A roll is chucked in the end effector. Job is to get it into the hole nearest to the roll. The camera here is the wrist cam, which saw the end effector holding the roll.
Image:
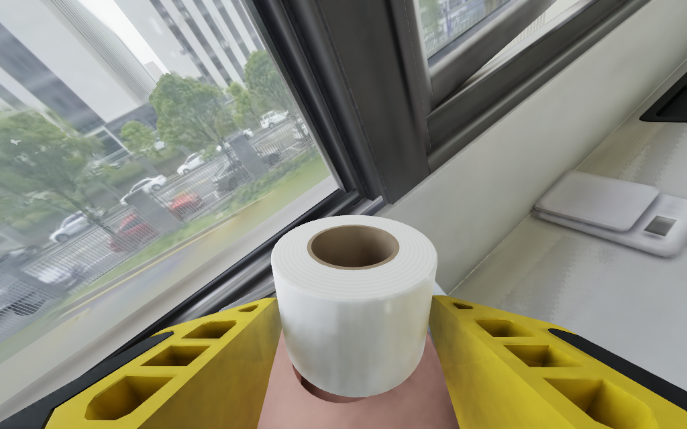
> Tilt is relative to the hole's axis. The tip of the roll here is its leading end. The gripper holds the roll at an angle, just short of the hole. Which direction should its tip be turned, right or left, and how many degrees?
Right, 7 degrees
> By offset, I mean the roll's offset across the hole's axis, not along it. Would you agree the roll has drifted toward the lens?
Yes
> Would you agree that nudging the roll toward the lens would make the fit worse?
Yes
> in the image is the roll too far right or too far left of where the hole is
too far right
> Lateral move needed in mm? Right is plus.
-5.4 mm
